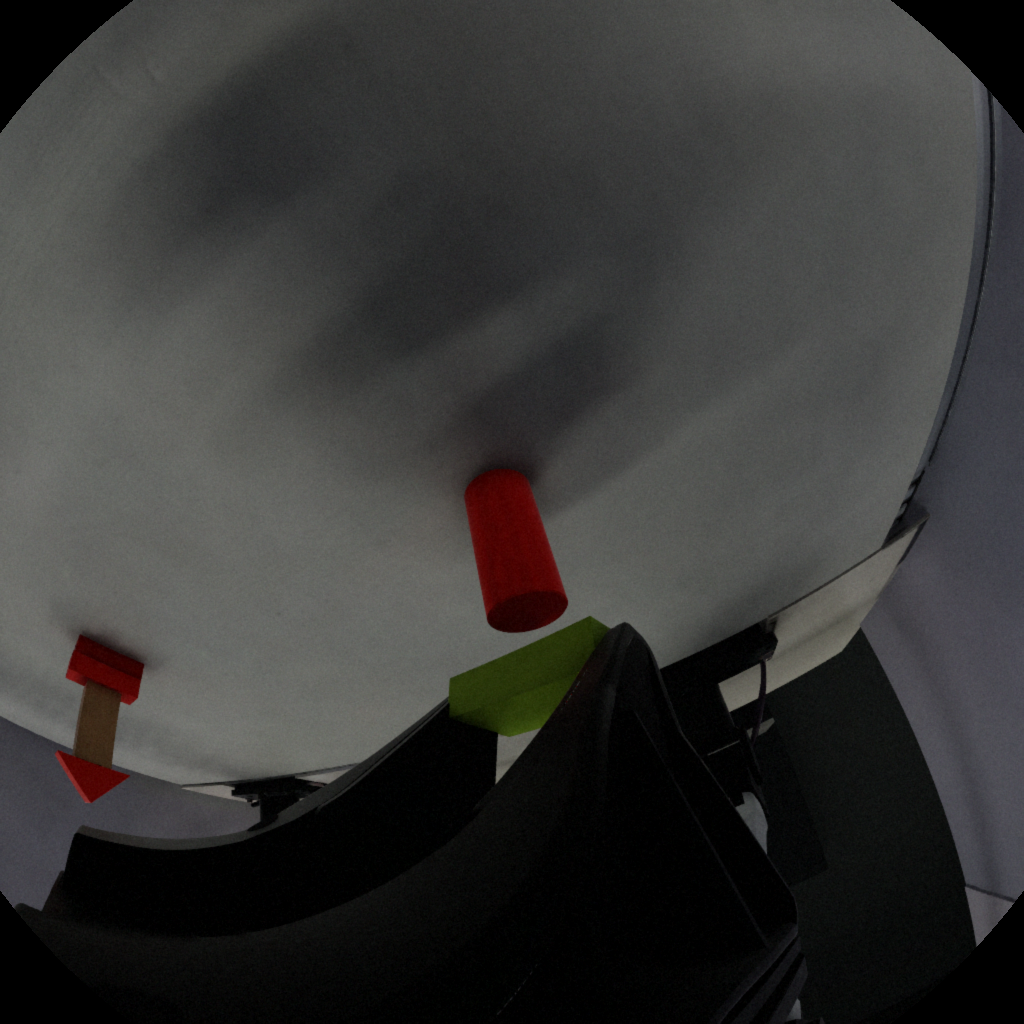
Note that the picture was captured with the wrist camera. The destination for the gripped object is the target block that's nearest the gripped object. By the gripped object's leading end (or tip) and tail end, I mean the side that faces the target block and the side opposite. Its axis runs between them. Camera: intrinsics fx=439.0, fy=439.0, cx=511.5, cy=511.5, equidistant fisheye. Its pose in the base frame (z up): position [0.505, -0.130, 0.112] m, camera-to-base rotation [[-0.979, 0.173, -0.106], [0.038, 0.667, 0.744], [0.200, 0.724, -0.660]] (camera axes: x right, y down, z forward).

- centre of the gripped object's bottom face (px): (542,666)
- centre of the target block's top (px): (528,613)
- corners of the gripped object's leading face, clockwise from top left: (449,677), (590,614), (642,647), (508,700)
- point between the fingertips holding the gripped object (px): (522,666)
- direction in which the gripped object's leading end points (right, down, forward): [-0.02, -0.70, 0.72]
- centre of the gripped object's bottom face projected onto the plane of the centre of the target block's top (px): (529,616)
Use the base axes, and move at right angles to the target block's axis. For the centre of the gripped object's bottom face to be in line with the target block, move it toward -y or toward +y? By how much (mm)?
2.0 mm -y
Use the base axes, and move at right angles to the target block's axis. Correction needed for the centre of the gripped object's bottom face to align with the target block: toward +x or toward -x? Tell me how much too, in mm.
0.4 mm +x
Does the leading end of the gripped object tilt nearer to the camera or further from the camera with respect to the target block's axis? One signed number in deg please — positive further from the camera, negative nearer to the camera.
5
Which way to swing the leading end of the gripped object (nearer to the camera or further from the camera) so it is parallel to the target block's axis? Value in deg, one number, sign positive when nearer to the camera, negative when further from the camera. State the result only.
5
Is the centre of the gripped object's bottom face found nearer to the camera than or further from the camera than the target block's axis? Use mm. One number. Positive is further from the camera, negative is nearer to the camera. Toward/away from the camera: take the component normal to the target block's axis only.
2.0
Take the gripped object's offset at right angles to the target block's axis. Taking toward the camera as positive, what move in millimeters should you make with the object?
2.0 mm
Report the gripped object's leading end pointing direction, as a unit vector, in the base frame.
[-0.18, 0.07, -0.98]
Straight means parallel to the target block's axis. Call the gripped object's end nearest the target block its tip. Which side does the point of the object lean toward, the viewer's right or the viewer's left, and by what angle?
The viewer's right, 10°
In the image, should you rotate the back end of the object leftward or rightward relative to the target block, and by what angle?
Rightward, 10°
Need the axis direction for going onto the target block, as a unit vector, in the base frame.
[0.00, 0.00, -1.00]
